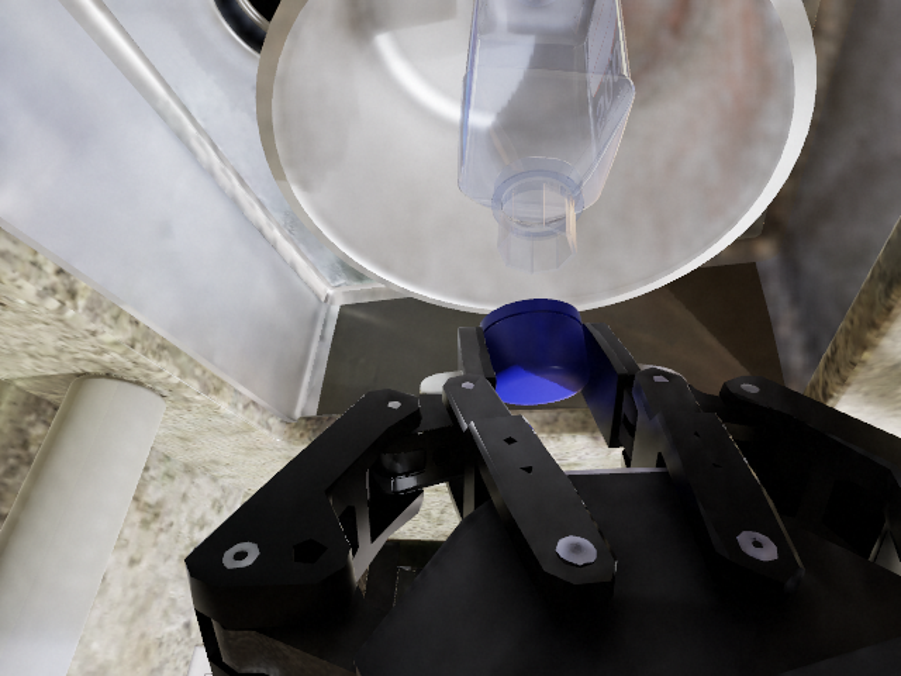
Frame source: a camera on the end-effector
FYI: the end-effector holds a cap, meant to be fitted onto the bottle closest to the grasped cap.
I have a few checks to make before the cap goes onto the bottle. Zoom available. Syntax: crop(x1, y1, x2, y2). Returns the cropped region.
crop(410, 210, 680, 480)
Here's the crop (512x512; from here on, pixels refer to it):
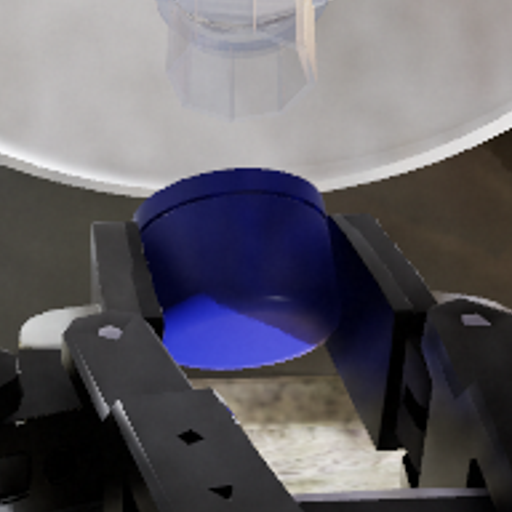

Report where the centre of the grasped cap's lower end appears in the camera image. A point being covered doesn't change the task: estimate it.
(227,217)

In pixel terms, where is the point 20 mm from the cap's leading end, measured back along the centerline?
(242,329)

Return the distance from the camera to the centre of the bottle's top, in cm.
18.5 cm

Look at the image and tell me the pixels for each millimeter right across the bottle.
5.8

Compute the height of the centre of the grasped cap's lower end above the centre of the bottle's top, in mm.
26.0 mm

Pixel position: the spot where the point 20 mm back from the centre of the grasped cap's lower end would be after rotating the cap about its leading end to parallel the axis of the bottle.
(225,326)

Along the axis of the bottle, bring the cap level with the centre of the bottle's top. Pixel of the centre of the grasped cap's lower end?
(228,94)

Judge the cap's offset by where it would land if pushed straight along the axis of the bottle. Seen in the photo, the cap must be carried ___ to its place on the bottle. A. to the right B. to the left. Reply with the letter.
A

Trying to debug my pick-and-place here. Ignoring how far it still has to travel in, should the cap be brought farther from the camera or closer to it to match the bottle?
Closer

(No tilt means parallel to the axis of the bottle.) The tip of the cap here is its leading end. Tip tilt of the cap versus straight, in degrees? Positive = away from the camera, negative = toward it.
-3.7°

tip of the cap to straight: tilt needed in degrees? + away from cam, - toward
+3.7°
